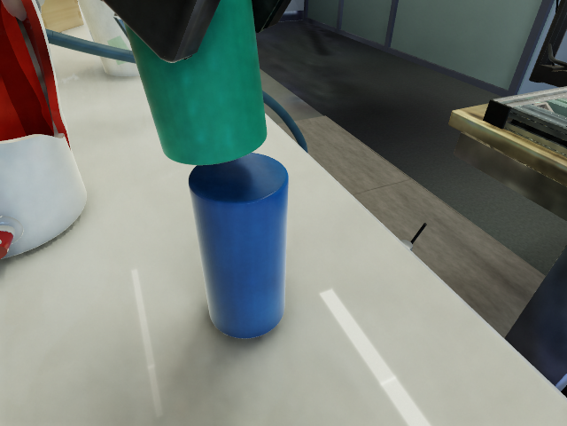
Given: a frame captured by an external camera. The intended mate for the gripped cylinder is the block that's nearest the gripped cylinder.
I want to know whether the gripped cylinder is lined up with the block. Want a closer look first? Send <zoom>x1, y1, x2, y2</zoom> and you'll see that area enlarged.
<zoom>110, 0, 380, 270</zoom>
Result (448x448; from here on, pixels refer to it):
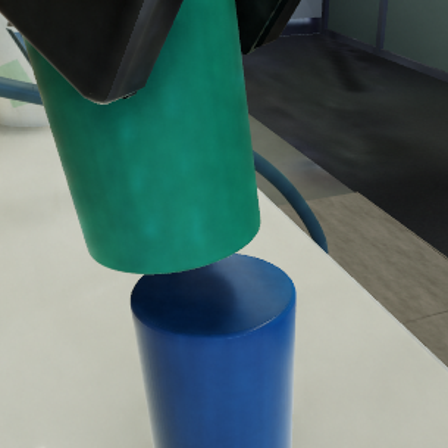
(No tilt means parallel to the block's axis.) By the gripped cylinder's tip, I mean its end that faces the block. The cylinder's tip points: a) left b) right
b
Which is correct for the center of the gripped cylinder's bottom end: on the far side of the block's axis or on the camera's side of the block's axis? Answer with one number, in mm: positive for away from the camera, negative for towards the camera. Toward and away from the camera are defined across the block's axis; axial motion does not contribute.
2.9
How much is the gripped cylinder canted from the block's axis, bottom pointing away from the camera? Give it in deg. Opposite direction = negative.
-1
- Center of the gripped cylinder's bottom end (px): (175, 233)
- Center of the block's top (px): (213, 289)
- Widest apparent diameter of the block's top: 167 px
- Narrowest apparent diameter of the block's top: 86 px
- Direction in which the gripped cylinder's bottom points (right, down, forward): [0.08, 0.80, 0.59]
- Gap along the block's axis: 9.8 mm
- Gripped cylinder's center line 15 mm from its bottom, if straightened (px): (166, 146)
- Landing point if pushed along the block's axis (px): (180, 283)
